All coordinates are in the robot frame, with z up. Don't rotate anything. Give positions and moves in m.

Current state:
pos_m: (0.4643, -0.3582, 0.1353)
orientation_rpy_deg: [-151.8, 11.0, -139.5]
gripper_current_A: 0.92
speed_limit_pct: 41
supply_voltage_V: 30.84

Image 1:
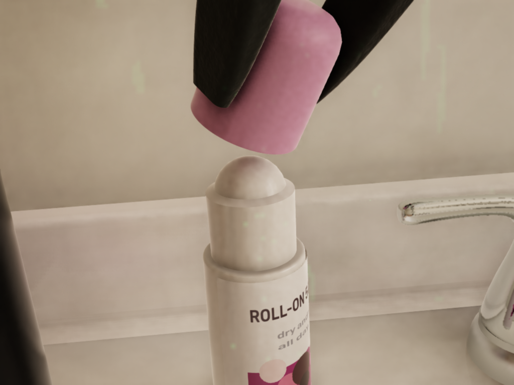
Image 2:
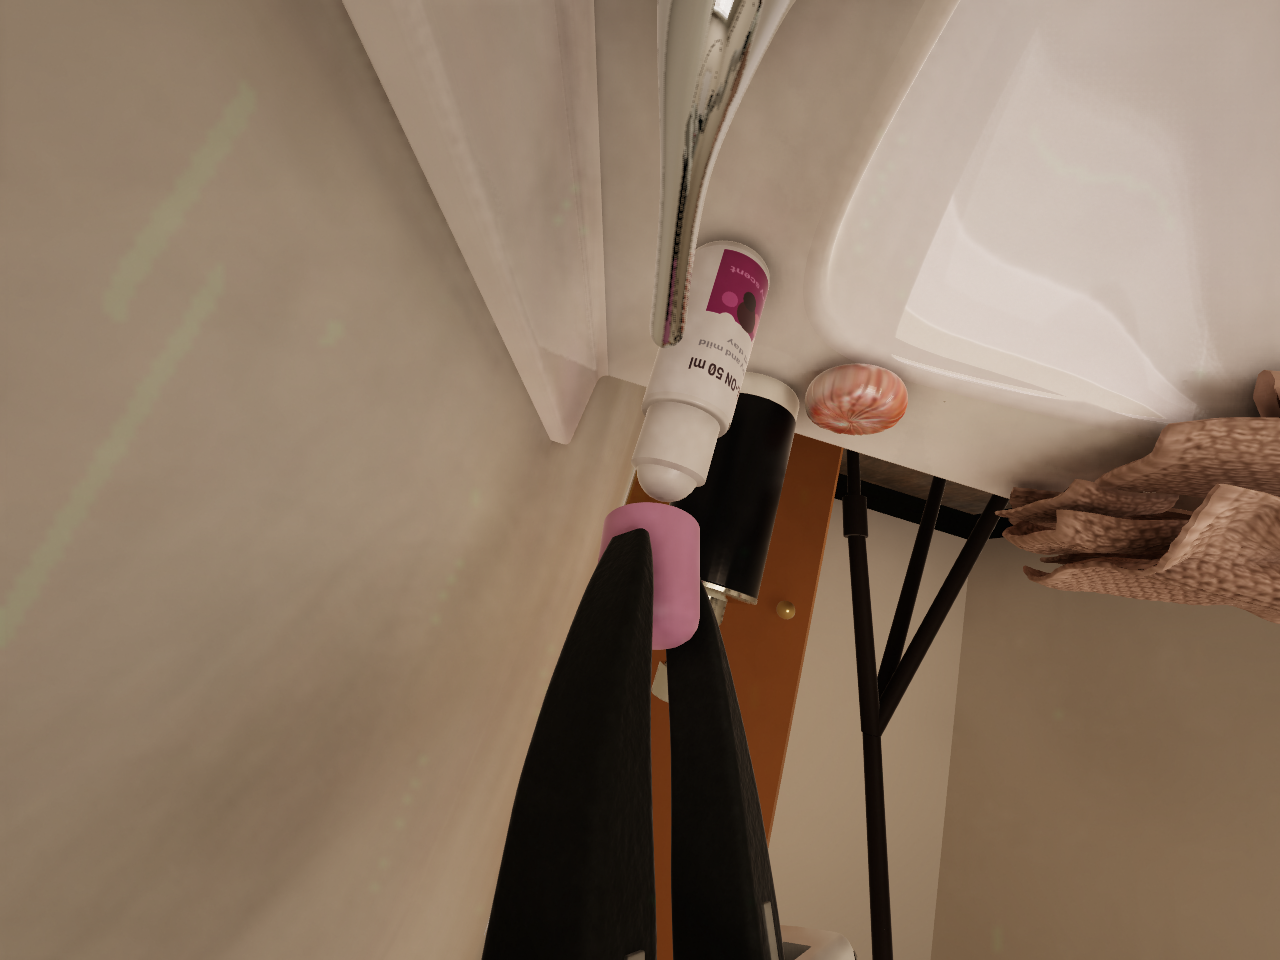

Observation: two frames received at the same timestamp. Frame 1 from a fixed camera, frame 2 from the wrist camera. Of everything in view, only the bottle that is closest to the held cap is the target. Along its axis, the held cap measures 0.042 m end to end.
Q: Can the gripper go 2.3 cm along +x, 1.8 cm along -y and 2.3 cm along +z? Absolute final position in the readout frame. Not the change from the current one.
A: (0.4873, -0.3762, 0.1583)
